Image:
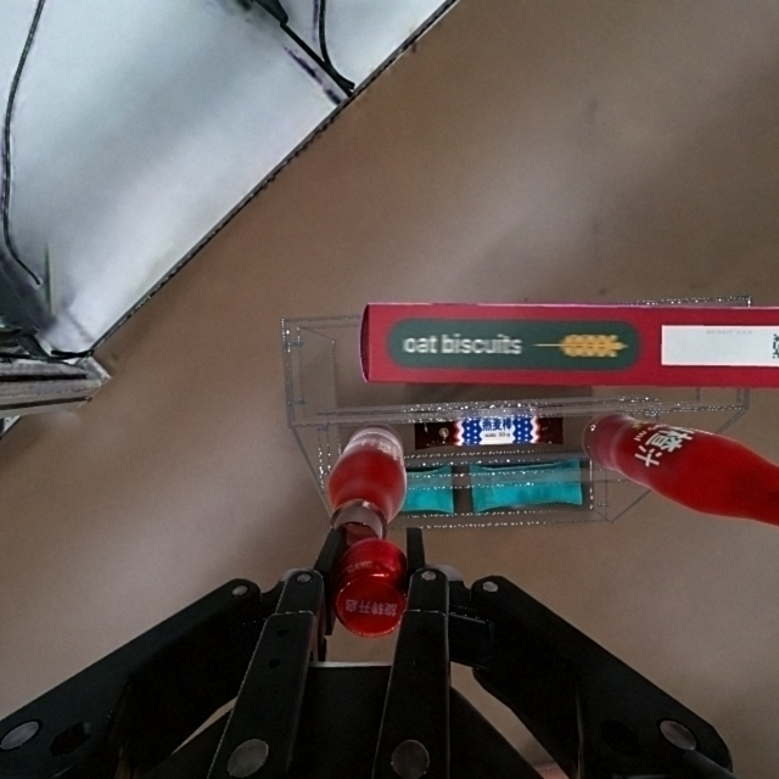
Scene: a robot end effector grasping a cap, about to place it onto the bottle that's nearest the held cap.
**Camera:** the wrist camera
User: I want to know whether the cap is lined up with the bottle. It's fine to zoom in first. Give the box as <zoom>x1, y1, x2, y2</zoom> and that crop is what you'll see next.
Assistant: <zoom>310, 470, 470, 630</zoom>
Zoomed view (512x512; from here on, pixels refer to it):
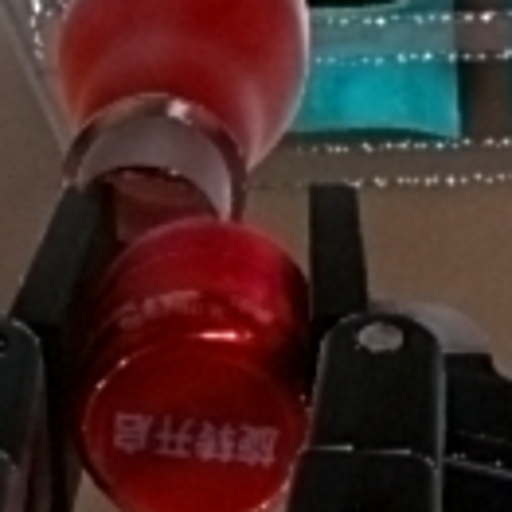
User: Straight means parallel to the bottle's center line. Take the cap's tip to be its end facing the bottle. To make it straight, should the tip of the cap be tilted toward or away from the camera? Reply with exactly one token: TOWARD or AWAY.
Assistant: AWAY
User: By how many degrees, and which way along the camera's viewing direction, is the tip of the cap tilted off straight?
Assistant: 6° toward the camera
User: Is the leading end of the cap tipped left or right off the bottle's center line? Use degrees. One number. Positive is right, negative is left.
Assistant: -1
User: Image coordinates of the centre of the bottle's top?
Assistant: [140, 246]
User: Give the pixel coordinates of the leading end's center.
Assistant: [205, 317]
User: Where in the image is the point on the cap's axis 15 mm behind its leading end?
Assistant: [198, 409]
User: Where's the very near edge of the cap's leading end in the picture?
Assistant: [223, 217]
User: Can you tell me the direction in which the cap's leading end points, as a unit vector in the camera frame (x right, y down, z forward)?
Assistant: [0.01, -0.17, 0.99]
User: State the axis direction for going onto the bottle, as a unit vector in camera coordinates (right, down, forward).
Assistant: [0.02, -0.07, 1.00]
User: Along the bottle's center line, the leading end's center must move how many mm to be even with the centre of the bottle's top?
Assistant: 14.6 mm
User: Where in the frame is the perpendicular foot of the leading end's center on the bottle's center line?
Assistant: [126, 307]
